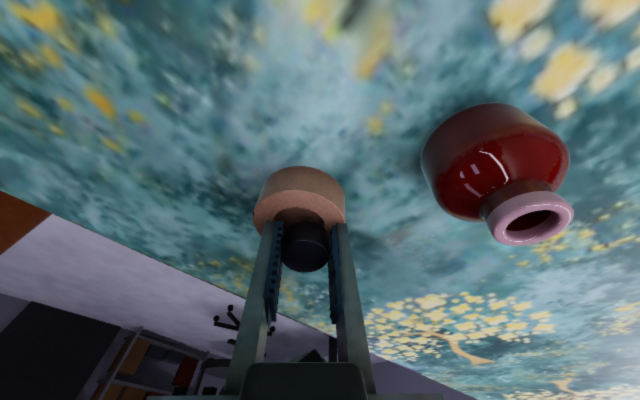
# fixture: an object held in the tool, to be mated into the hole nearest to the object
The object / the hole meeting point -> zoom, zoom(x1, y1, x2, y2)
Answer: zoom(230, 170, 340, 280)
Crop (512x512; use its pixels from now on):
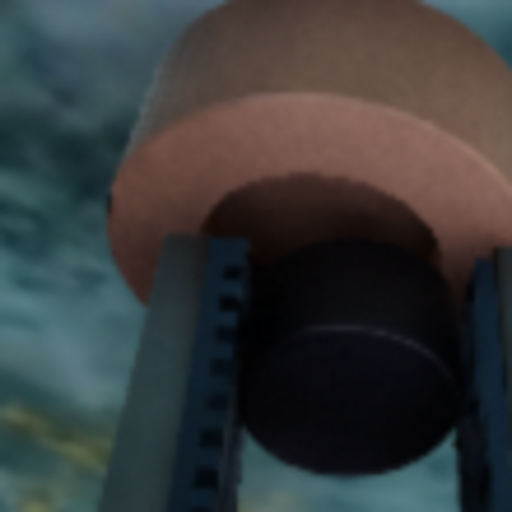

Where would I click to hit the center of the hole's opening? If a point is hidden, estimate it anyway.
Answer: (320, 261)

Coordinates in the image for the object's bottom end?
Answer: (352, 318)

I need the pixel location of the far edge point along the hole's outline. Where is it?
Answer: (310, 336)

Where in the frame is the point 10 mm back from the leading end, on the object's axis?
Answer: (350, 381)

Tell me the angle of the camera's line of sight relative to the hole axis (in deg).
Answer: 49.4 degrees

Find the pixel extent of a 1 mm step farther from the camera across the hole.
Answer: 5.5

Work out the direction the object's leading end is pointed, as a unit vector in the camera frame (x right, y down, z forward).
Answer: [-0.03, -0.57, 0.82]

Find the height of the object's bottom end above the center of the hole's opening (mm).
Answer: 3.1 mm

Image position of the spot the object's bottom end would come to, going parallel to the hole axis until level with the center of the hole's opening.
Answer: (355, 298)

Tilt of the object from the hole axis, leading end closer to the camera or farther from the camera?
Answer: farther

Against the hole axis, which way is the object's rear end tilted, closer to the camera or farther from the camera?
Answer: closer

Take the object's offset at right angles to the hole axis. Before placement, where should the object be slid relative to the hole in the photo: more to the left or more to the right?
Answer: It should be slid more to the left.

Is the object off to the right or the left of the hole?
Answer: It's off to the right.

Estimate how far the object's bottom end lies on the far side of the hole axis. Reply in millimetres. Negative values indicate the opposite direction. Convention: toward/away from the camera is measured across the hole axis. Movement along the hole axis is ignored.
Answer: 5.8

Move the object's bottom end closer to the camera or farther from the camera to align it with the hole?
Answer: closer

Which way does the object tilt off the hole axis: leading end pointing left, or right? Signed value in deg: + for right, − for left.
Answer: -4.2
